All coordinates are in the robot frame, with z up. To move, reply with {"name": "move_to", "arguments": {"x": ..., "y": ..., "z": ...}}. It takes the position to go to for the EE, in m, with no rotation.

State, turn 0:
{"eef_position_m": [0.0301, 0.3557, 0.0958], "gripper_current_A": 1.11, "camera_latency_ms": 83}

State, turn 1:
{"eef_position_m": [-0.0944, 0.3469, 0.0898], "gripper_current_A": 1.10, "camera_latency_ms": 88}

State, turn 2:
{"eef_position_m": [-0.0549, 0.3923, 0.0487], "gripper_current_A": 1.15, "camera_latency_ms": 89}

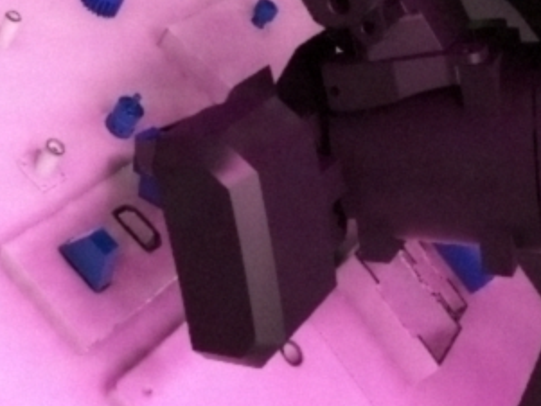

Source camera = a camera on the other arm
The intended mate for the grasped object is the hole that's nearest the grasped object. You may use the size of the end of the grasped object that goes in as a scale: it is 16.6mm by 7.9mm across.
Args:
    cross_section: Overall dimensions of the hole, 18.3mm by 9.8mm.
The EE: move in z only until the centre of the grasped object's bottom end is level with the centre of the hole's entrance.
{"name": "move_to", "arguments": {"x": -0.0549, "y": 0.3923, "z": 0.0300}}
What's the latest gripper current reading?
1.15 A
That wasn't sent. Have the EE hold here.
{"name": "move_to", "arguments": {"x": -0.0549, "y": 0.3923, "z": 0.0487}}
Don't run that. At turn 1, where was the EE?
[-0.0944, 0.3469, 0.0898]
